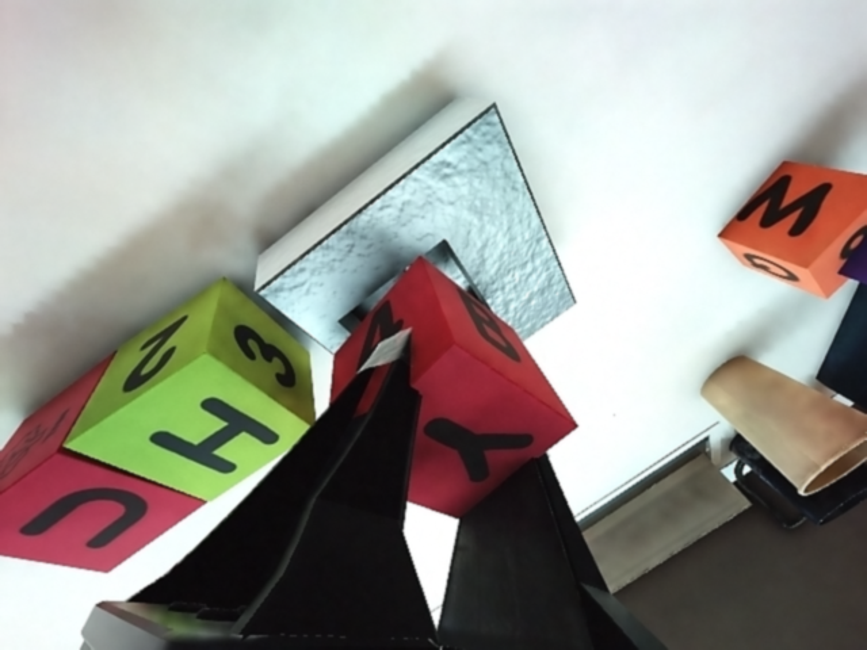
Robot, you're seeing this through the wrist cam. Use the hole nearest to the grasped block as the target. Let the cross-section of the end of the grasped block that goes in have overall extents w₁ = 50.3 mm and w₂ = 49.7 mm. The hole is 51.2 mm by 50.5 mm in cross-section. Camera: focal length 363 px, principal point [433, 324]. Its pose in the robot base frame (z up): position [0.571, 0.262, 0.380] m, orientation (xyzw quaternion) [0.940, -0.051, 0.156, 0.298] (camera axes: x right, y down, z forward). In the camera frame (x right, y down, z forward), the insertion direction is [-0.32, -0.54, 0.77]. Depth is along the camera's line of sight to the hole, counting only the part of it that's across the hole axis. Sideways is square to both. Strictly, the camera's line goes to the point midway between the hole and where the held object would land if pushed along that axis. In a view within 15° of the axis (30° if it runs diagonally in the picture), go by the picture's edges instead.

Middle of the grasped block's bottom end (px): [426, 340]
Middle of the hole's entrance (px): [425, 321]
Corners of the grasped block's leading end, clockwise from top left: [419, 254], [513, 328], [430, 406], [332, 353]
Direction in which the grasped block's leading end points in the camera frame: [-0.18, -0.53, 0.83]
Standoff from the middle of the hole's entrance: 12 mm
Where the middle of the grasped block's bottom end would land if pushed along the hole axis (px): [417, 324]
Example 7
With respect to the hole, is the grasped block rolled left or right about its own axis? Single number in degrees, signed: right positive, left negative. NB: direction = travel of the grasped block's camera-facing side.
-15
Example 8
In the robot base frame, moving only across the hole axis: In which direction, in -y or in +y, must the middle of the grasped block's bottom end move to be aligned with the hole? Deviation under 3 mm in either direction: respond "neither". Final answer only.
neither
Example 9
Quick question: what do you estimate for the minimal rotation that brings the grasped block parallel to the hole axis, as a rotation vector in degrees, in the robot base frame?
[2, 9, 0]
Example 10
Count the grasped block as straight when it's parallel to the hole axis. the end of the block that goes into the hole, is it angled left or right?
right
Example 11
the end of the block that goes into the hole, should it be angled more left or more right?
left
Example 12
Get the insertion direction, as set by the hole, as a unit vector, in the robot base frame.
[0.00, 0.00, -1.00]
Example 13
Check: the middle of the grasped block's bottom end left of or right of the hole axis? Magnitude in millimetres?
Left, 4 mm
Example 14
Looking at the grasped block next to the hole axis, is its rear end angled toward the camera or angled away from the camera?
Toward
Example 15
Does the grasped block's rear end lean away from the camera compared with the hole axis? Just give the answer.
No
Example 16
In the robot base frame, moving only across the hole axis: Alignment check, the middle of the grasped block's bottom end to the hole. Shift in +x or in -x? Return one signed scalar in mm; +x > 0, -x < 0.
4
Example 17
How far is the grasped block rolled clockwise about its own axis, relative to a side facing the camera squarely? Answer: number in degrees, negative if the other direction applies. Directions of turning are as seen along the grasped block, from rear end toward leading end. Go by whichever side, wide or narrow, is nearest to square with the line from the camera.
-35
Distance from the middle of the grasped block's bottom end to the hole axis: 4 mm
